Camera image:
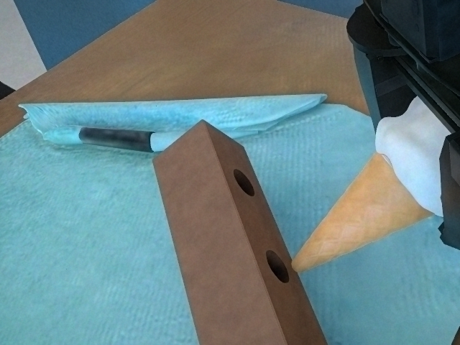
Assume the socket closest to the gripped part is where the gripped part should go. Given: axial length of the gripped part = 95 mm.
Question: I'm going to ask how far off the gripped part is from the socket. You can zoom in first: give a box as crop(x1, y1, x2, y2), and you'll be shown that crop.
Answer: crop(230, 165, 410, 345)
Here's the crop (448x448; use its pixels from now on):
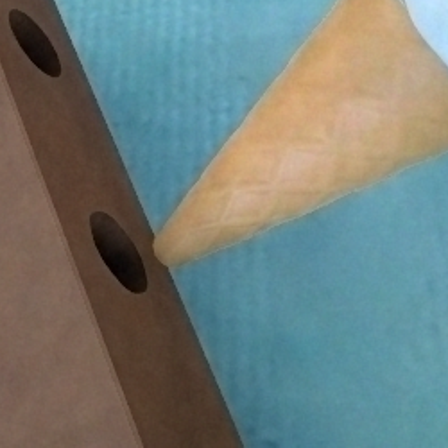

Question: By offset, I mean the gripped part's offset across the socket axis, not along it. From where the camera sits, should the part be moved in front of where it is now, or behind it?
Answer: in front

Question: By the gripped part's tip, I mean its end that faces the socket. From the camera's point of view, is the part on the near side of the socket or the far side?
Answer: The far side.

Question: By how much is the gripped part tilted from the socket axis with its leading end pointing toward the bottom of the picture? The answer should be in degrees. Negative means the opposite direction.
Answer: 6.3

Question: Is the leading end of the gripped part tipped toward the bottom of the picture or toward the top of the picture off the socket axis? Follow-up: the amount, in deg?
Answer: down, 6.3°

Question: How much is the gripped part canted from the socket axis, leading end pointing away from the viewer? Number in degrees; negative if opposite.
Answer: -0.7

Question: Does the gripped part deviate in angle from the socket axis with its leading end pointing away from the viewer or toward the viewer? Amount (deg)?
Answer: toward, 0.7°
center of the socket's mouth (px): (118, 251)
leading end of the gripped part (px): (159, 258)
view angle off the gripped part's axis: 70.4°
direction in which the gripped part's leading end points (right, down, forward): [-0.70, 0.64, 0.31]
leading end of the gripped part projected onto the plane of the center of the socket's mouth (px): (145, 266)
